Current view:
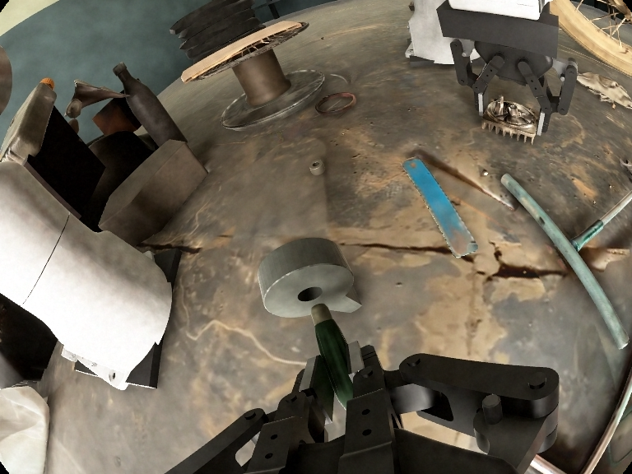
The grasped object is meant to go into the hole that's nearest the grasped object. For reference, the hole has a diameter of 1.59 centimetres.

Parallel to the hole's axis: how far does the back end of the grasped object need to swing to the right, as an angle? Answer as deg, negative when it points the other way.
-0.3
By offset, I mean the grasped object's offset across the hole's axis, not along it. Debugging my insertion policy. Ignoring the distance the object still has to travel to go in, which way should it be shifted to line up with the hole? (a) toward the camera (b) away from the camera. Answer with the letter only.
a
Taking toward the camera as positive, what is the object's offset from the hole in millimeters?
-2 mm
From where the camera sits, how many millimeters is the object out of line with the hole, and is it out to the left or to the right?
2 mm, to the right
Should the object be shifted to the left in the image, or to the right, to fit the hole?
It should be shifted to the left.
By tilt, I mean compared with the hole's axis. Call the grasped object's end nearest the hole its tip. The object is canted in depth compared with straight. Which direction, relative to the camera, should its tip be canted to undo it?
Away from the camera
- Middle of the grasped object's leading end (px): (317, 305)
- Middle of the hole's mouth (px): (310, 294)
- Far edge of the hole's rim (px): (312, 300)
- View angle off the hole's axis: 60.6°
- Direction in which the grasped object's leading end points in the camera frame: [-0.32, -0.77, 0.55]
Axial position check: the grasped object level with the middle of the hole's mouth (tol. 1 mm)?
No
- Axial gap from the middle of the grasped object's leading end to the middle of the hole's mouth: 8 mm
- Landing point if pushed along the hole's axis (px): (313, 294)
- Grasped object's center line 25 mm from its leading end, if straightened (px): (331, 341)
